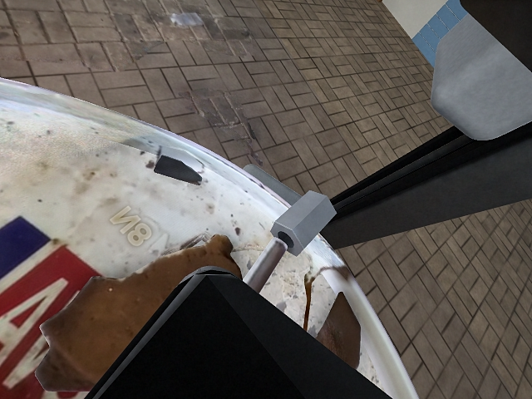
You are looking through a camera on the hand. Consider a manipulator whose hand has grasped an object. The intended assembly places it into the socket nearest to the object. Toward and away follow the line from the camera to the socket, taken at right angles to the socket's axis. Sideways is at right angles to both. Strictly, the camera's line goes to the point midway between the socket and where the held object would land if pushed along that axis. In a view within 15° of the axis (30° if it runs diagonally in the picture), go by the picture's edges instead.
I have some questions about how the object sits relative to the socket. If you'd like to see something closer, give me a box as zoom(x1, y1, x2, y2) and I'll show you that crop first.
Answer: zoom(230, 220, 330, 320)
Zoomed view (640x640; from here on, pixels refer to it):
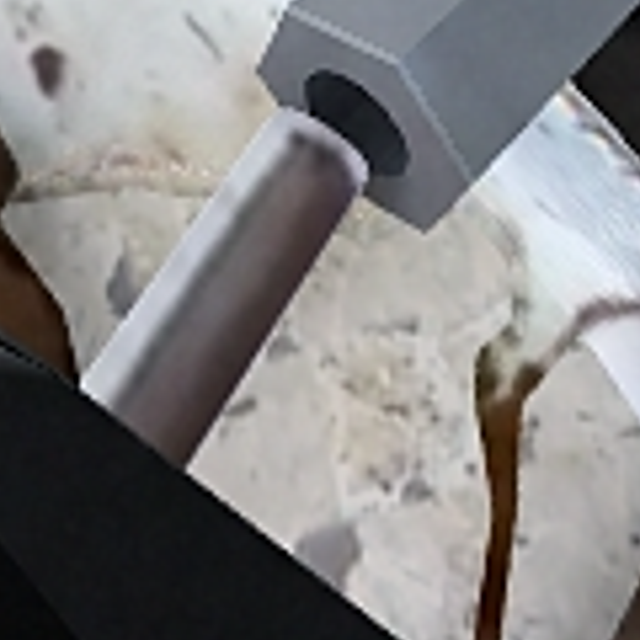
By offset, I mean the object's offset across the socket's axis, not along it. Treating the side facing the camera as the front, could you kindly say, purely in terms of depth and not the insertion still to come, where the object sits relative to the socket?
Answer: Behind it
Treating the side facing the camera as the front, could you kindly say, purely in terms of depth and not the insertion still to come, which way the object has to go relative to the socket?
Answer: Toward the front
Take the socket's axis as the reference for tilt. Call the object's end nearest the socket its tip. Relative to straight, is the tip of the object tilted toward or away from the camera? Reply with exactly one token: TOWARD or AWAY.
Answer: TOWARD
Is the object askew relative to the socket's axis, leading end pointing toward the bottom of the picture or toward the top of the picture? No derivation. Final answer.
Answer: Up
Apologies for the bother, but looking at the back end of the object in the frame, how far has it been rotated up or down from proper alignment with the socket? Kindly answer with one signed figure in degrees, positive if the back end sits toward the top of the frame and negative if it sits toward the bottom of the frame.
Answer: -11°
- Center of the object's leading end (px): [323, 139]
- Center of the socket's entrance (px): [355, 124]
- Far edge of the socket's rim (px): [334, 144]
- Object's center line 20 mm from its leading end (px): [170, 369]
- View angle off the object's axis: 76 deg
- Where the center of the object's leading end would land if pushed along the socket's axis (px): [336, 127]
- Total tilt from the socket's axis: 16 deg
